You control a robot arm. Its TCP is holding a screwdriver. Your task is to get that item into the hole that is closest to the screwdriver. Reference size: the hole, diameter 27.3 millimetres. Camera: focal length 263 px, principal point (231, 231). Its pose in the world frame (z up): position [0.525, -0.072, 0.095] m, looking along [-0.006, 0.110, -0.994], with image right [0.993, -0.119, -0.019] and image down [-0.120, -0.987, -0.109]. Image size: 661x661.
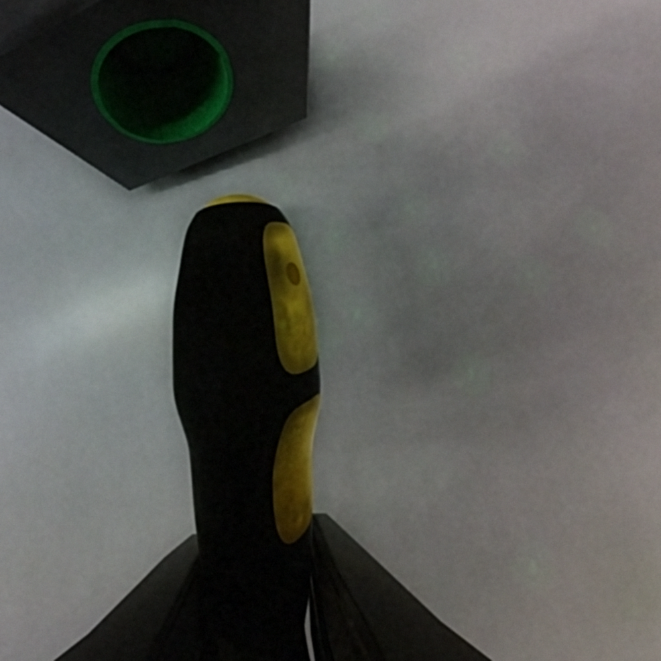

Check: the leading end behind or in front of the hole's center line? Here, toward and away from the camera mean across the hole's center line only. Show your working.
Leading end at (236, 197), hole at (167, 95)
Gap along the axis ≈ 26.4 mm
Pushed straight in, it lands at (205, 99)
Its miss has a component of 13.4 px away from the viewer
Scale that way ≈ 3.72 px/mm
Offset = 13.4 / 3.72 = 3.6 mm
Answer: Behind
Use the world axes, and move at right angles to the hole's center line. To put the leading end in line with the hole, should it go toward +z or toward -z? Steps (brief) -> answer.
Move to the right ≈ -8.0 mm, along [0.99, 0.16, -0.01]
Move away from the viewer ≈ -3.6 mm, along [0.02, -0.22, -0.97]
z: -8.0 × -0.01 + -3.6 × -0.97 = 3.6 mm
Answer: +z
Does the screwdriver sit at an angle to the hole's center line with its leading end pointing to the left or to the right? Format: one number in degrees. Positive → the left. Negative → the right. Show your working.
Leading end at (236, 197)
50 mm back along its center line: (251, 480)
If it were straight, that would be at (336, 513)
The difference has a component of 74.2 px to the left
At about 6.52 px/mm, that's 74.2 / 6.52 = 11.4 mm
Its rear end leans asin(11.4 / 50) = 13° that way, so its leading end points to the right
Answer: -13
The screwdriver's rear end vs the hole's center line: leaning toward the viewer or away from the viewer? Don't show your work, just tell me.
Away
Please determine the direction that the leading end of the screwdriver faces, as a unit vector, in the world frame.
[0.07, 1.00, -0.04]
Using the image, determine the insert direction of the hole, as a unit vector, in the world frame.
[-0.16, 0.96, -0.22]
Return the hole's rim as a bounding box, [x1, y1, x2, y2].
[97, 27, 227, 139]
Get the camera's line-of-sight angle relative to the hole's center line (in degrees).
41°
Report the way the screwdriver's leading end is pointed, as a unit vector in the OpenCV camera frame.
[-0.05, -0.99, 0.15]
